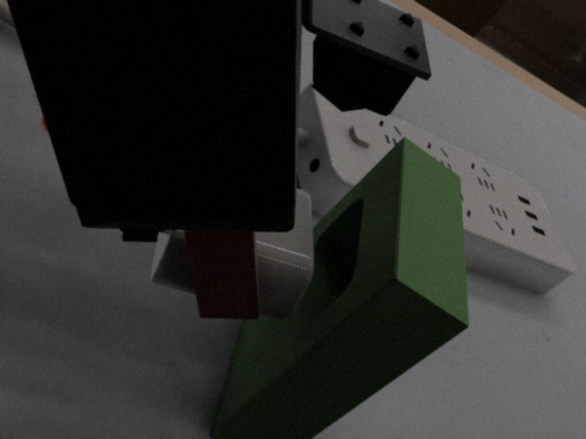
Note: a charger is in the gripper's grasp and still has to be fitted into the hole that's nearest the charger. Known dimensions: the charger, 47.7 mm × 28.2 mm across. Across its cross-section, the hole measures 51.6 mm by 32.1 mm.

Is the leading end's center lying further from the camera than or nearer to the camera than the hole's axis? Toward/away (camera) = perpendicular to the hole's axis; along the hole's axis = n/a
further

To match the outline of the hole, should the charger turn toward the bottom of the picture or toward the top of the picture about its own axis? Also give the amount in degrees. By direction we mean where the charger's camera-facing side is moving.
down, 2 degrees

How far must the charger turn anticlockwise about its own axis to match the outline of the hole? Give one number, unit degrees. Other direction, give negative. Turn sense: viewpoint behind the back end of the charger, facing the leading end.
-2

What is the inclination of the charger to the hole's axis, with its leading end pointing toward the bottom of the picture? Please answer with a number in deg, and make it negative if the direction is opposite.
-15

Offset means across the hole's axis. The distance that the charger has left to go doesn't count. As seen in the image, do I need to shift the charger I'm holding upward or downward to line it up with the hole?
upward

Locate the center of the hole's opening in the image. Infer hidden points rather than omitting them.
[331, 259]

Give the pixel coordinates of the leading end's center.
[299, 255]

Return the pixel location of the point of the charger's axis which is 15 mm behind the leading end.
[260, 243]

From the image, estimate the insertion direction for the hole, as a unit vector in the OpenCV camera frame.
[0.81, 0.53, 0.25]

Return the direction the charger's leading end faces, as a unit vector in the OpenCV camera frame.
[0.92, 0.30, 0.27]

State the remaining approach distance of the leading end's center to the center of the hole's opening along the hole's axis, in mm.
10.0 mm

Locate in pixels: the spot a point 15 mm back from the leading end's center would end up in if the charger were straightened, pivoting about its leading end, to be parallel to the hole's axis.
[264, 233]

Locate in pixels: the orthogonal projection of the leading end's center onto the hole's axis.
[309, 245]

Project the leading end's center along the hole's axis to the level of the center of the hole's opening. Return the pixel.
[321, 269]

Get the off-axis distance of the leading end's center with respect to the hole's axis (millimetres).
6.3 mm
